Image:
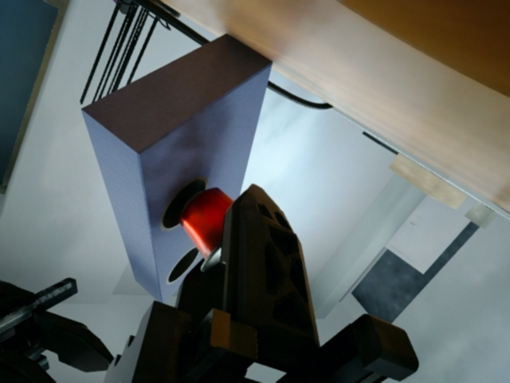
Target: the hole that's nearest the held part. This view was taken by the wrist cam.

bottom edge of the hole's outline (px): x=165, y=227

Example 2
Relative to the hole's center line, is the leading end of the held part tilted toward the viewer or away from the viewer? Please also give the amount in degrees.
toward, 3 deg

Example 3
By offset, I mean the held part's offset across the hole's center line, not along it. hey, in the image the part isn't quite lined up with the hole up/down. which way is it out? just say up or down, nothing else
up

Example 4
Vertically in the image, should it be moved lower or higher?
Lower
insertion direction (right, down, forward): [-0.78, -0.58, 0.23]
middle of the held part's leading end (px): x=193, y=199
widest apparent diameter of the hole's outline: 61 px
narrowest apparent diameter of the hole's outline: 22 px
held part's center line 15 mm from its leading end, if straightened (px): x=218, y=219
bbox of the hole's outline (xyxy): [162, 179, 205, 228]
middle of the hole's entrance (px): x=185, y=204

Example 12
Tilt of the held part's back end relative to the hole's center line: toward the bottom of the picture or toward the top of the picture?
down

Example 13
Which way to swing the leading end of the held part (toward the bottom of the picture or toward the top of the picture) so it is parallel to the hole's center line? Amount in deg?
down, 8 deg
